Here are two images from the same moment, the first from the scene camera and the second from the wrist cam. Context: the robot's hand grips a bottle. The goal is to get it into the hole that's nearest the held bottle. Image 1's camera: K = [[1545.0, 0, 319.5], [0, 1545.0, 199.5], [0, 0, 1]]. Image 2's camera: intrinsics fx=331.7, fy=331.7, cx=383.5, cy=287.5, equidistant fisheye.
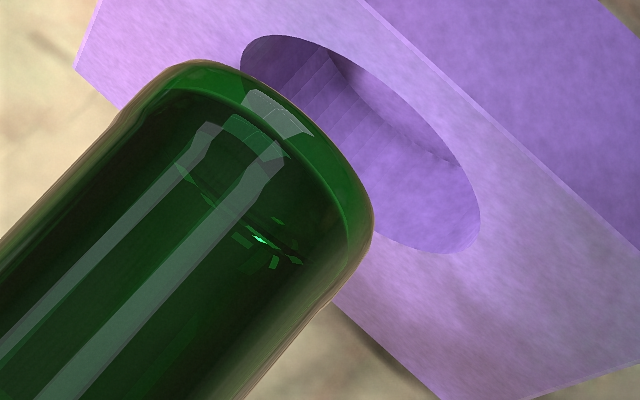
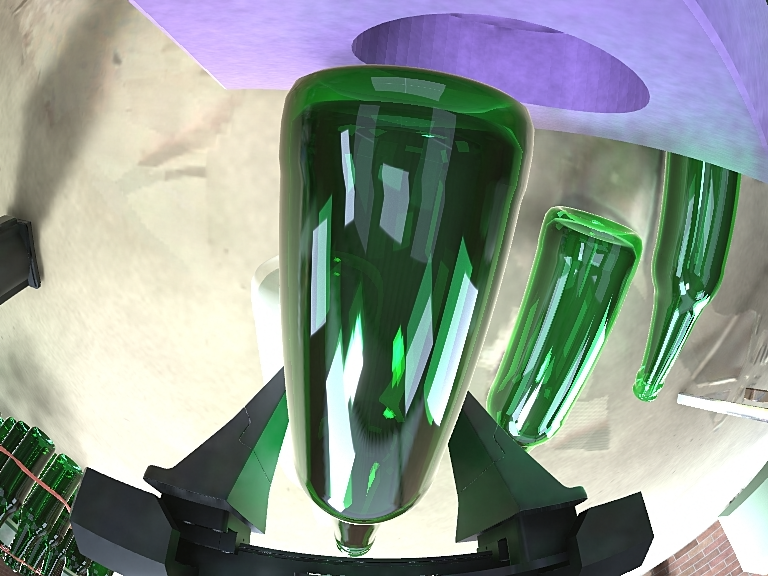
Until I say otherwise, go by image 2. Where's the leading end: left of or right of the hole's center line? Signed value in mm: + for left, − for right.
21.0
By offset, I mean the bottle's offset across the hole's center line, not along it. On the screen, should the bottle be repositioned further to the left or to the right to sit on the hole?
It should be repositioned further to the right.
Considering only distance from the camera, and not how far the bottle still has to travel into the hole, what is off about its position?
It is too far from the camera
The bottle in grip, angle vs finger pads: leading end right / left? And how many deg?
1 degree left
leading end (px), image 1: (277, 149)
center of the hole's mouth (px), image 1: (356, 148)
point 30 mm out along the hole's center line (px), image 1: (275, 241)
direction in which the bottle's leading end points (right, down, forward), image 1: [0.61, -0.70, 0.37]
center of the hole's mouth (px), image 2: (500, 73)
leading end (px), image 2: (412, 88)
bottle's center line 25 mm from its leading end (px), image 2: (401, 177)
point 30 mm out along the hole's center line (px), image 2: (482, 194)
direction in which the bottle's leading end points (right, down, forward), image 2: [0.11, -0.90, -0.43]
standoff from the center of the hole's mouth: 5.3 mm
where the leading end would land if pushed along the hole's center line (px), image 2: (415, 70)
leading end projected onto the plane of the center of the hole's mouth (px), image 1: (291, 134)
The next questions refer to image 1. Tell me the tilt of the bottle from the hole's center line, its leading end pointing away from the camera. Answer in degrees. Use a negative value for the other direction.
0
